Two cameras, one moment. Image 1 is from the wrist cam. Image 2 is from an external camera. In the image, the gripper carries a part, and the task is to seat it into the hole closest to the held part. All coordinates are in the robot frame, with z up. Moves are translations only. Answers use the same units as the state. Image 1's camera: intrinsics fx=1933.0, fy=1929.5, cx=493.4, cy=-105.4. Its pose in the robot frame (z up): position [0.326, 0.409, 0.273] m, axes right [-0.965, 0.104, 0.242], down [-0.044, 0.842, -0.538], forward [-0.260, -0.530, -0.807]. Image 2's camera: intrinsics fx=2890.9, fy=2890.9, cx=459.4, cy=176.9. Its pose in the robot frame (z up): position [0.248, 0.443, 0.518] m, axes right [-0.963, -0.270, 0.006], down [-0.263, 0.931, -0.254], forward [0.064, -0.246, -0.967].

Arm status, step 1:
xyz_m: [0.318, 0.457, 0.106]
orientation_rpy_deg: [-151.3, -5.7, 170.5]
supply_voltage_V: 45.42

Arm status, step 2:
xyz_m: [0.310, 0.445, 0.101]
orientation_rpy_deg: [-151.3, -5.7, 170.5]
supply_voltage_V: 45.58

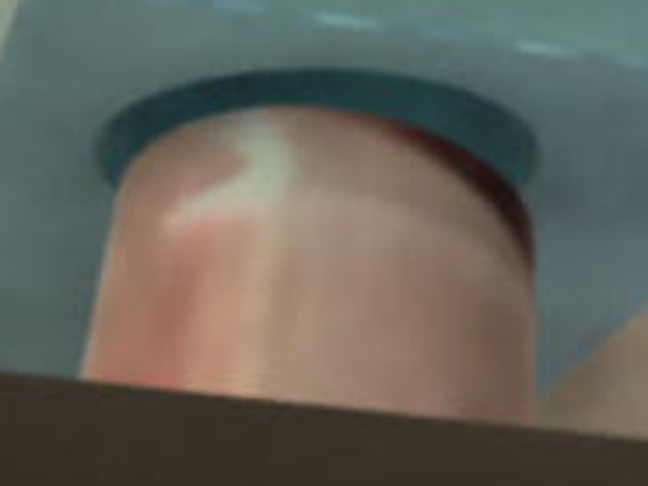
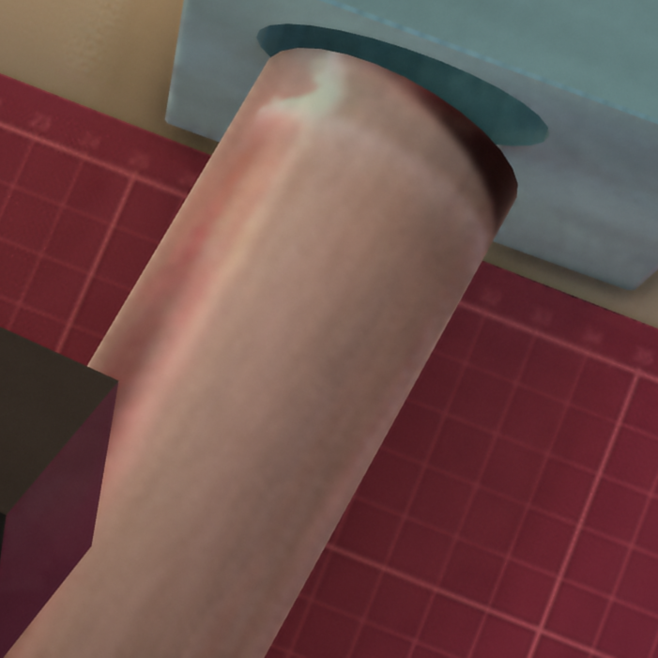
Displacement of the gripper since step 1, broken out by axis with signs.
[-0.008, -0.012, -0.005]
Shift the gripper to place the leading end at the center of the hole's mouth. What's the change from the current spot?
[0.000, -0.008, 0.000]
